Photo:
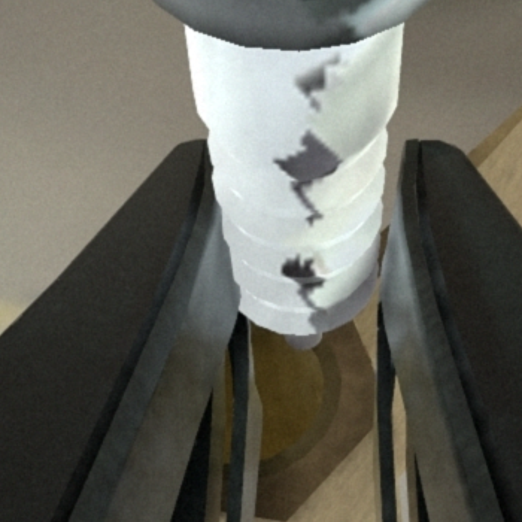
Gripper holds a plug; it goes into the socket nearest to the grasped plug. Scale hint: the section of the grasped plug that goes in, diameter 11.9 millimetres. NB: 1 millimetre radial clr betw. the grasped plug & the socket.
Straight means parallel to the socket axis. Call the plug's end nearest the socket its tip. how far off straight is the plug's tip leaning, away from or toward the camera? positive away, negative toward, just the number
+2°

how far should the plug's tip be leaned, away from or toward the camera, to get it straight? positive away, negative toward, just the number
-2°

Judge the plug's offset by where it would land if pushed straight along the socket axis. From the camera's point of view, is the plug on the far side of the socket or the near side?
The near side

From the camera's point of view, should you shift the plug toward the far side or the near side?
The far side

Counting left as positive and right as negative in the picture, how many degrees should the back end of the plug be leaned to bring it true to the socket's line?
5°

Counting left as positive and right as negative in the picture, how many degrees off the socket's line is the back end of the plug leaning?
-5°

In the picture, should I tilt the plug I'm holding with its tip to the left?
No

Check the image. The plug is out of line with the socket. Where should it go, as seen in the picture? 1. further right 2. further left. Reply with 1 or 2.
2

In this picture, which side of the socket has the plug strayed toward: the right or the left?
It has strayed toward the right.

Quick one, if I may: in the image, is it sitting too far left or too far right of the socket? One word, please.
right
